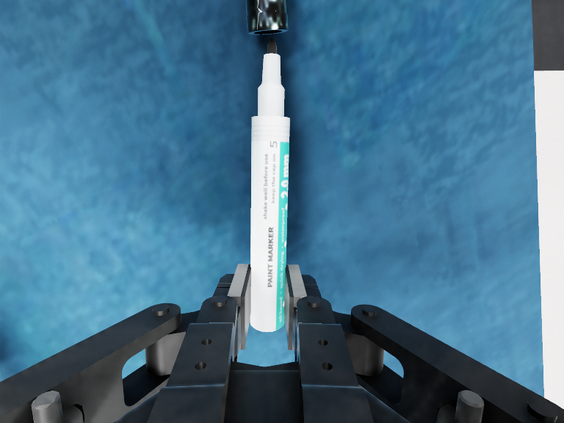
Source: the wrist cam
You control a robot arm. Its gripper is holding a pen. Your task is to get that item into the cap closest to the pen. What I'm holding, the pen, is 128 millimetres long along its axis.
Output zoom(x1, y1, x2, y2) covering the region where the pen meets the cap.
zoom(230, 20, 330, 120)
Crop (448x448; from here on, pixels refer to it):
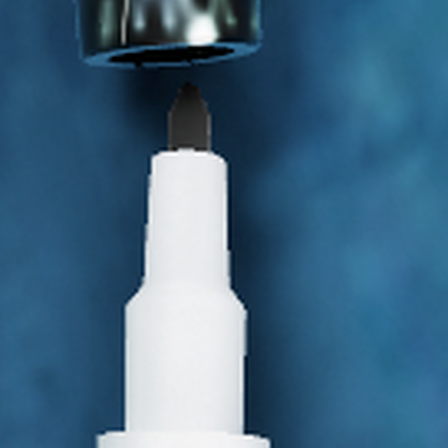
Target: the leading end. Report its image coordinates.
[189, 85]
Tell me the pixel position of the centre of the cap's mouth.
[170, 55]
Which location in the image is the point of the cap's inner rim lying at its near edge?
[169, 47]
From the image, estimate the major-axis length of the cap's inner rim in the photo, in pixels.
127 px
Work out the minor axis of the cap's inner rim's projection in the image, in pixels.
16 px
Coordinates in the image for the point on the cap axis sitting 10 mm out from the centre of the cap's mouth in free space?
[179, 177]
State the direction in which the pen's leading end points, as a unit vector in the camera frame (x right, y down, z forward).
[0.02, -0.98, -0.17]
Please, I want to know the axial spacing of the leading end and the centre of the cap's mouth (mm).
2.4 mm
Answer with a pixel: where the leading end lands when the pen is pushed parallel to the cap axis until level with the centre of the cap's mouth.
[187, 56]
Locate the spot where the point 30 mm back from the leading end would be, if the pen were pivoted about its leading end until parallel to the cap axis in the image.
[213, 423]
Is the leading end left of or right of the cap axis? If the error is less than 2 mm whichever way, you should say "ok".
ok
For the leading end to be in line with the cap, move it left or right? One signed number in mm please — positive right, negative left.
-1.5
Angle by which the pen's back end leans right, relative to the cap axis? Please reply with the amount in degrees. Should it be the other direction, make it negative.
-5
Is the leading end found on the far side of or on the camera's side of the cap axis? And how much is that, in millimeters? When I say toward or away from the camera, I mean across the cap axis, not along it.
Can't tell exactly from this view: probably between 3.0 mm to the camera's side and 8.0 mm to the far side. A closer look or another angle would help.
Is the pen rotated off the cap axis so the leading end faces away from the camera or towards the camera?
away
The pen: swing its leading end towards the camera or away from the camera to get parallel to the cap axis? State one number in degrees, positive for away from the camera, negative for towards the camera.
-13
